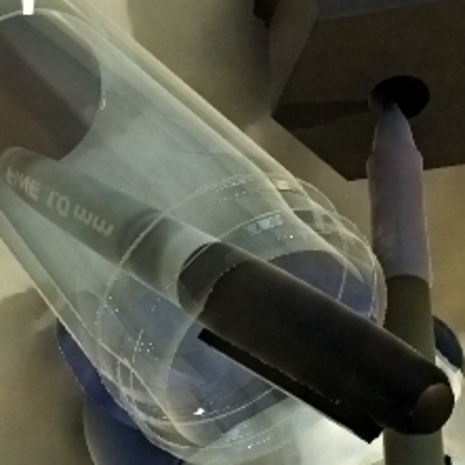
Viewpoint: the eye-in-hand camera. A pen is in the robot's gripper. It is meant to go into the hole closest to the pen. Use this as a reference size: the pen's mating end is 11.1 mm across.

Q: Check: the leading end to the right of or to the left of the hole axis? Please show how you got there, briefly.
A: Leading end at (390, 106), hole at (398, 99)
Gap along the axis ≈ 1.8 mm
Pushed straight in, it lands at (390, 99)
Its miss has a component of 8.7 px to the left
Scale that way ≈ 4.85 px/mm
Offset = 8.7 / 4.85 = 1.8 mm
=> left

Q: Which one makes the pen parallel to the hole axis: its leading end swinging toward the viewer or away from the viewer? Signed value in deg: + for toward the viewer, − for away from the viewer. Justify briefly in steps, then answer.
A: If it were straight, the pen would be seen about 46° from end-on
It's seen about 43° from end-on
Its back end leans 46 - 43 = 3° toward the viewer, so its leading end points away from the viewer
=> 3

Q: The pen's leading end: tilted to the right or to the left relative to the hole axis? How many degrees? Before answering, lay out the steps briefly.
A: Leading end at (390, 106)
50 mm back along its center line: (403, 300)
If it were straight, that would be at (407, 307)
The difference has a component of 3.3 px to the left
At about 5.42 px/mm, that's 3.3 / 5.42 = 0.6 mm
Its back end leans asin(0.6 / 50) = 1° that way, so its leading end points to the right
=> right, 1°
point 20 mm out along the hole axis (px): (405, 174)
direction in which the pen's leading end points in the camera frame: [0.02, -0.89, 0.46]
